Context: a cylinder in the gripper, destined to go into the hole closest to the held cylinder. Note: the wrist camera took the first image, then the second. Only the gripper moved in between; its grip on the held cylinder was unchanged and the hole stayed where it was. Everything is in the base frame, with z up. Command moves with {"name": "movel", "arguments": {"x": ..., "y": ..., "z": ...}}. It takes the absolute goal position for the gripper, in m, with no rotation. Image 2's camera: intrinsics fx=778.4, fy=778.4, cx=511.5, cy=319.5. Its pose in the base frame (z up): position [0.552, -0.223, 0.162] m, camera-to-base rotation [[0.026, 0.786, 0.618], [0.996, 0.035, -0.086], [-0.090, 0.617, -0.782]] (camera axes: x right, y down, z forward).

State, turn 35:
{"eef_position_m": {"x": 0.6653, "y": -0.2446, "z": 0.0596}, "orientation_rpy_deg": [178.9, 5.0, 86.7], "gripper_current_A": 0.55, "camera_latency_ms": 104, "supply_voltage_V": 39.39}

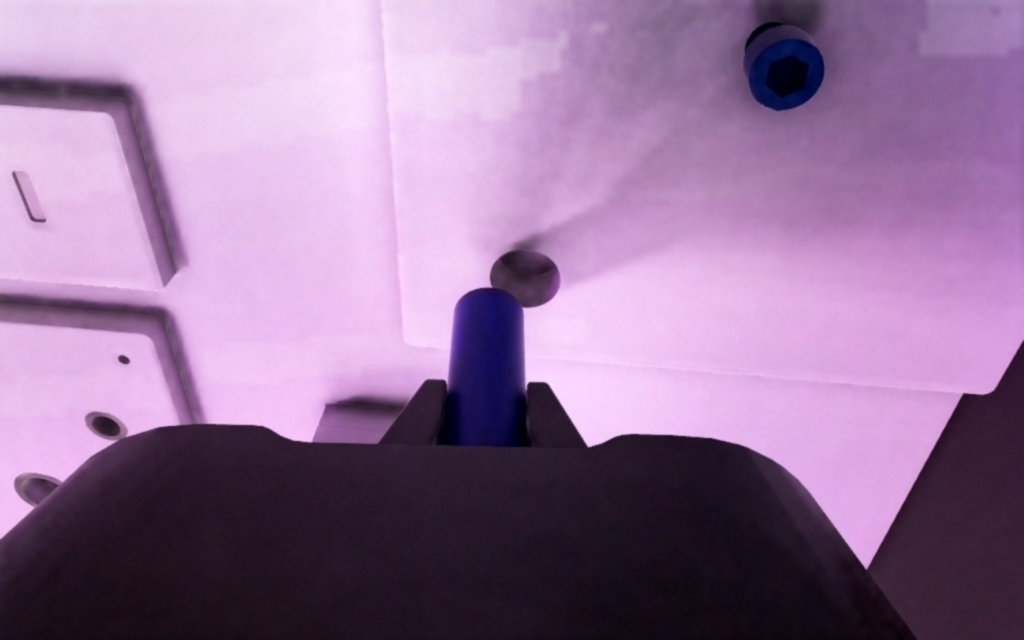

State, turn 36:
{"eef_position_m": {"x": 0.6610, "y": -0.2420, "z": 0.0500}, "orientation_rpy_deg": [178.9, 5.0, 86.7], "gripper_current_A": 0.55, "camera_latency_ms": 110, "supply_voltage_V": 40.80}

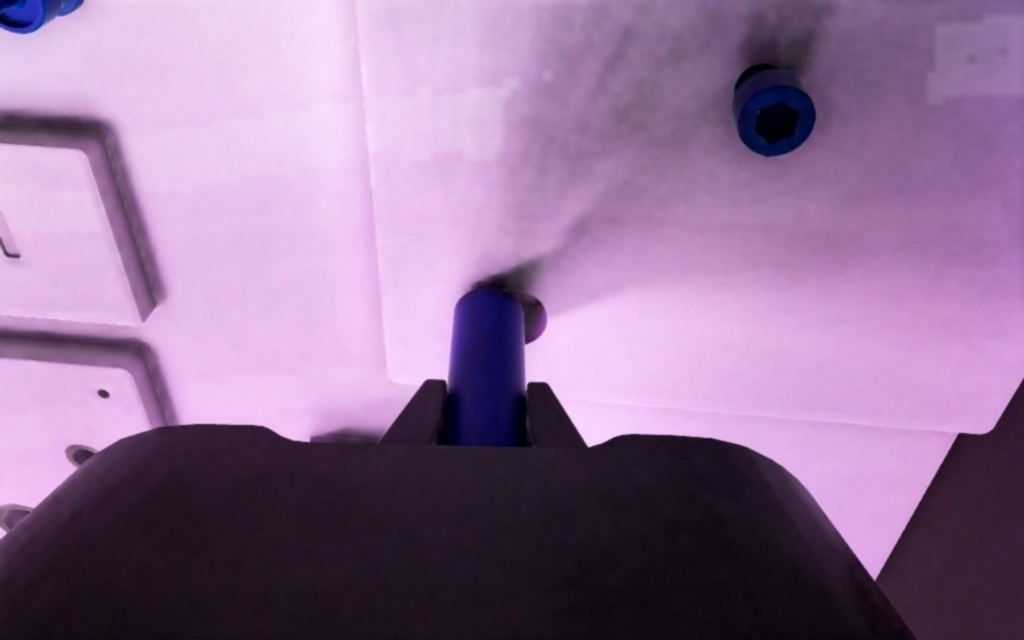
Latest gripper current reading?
0.55 A
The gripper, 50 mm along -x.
{"name": "movel", "arguments": {"x": 0.6110, "y": -0.2420, "z": 0.0500}}
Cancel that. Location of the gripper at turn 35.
{"x": 0.6653, "y": -0.2446, "z": 0.0596}
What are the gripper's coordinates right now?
{"x": 0.6610, "y": -0.2420, "z": 0.0500}
